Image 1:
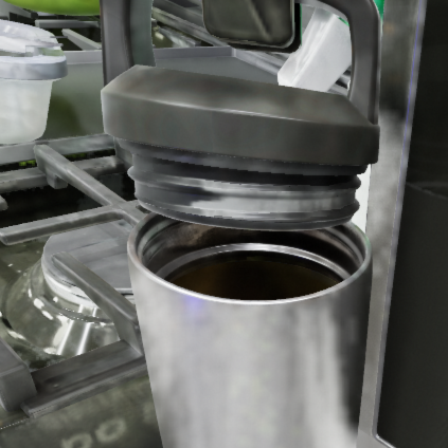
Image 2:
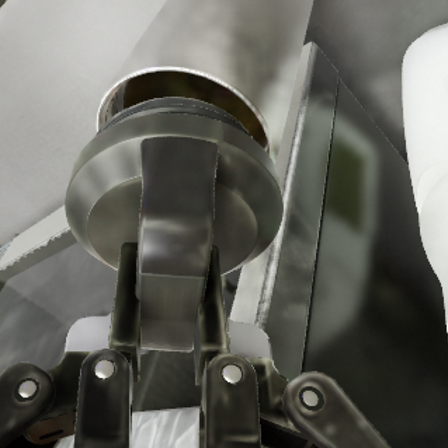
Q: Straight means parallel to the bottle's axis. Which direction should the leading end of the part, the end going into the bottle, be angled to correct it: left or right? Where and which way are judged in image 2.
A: right

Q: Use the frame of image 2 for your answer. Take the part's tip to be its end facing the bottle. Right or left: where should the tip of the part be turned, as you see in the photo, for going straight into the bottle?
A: right

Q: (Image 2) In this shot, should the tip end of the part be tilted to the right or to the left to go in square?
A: It should be tilted to the right.

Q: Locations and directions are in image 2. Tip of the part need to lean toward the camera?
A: Yes

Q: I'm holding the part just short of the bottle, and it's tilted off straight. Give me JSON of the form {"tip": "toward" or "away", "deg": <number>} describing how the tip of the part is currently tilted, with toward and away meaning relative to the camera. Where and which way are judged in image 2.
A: {"tip": "away", "deg": 4}

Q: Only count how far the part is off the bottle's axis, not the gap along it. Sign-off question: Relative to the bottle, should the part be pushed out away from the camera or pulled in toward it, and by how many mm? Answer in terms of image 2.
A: Out away from the camera, 1 mm
